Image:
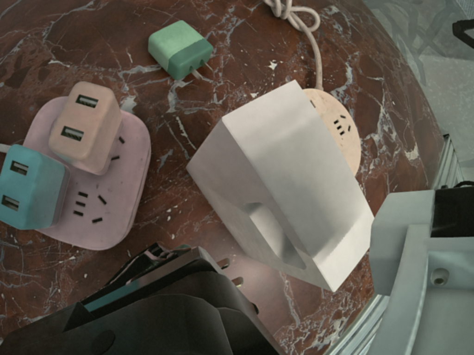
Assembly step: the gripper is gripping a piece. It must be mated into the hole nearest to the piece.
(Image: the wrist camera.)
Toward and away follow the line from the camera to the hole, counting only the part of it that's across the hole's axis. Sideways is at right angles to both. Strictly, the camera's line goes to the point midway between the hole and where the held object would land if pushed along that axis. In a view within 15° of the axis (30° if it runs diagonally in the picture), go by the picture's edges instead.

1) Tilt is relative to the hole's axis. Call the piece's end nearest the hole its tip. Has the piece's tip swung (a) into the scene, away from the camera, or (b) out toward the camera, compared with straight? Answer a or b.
b

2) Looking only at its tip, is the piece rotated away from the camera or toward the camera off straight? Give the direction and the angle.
Toward the camera, 22°

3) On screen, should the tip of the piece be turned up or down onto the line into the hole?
up

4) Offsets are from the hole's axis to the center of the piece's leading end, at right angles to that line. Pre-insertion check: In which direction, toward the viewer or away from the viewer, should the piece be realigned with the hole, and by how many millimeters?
Away from the viewer, 2.6 mm

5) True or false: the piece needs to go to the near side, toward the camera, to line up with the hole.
False

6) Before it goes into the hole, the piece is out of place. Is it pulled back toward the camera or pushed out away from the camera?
Pulled back
